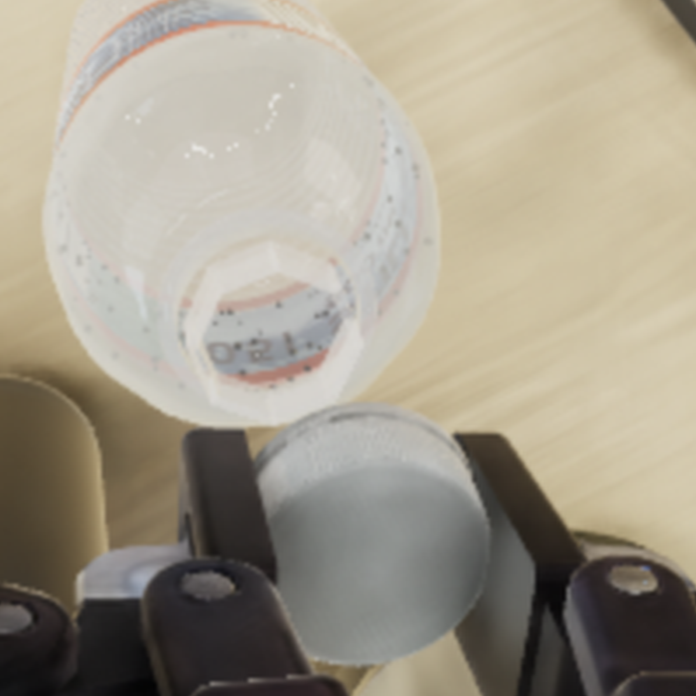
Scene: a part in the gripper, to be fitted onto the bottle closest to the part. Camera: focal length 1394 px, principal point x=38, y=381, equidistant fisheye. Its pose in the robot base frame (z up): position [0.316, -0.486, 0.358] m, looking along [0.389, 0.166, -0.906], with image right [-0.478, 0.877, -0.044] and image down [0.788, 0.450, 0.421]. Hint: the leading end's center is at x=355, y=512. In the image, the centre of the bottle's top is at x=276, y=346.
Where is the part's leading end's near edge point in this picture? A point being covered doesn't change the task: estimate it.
x=325, y=406
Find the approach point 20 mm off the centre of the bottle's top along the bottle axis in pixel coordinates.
x=295, y=414
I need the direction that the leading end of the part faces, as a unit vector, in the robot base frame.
[0.01, 0.00, -1.00]
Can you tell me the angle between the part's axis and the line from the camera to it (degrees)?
32 degrees
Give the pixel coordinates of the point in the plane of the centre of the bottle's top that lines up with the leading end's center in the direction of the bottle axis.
x=322, y=406
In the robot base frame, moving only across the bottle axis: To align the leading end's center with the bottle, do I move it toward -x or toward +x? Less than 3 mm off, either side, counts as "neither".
-x
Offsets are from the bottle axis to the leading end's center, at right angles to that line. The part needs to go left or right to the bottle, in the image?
Left
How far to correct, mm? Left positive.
4 mm
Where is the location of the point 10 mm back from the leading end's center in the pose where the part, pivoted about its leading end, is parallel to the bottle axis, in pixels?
x=369, y=558
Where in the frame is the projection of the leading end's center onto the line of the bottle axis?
x=303, y=446
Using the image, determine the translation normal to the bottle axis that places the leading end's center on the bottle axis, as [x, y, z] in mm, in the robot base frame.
[-4.3, -10.1, 0.0]
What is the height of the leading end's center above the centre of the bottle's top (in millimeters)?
28 mm
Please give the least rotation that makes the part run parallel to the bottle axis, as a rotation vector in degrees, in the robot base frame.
[0, 0, 0]
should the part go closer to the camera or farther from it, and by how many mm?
closer to the camera, 10 mm
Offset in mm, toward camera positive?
-10 mm
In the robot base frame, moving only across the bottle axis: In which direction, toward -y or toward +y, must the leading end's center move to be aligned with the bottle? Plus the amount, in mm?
-y, 10 mm
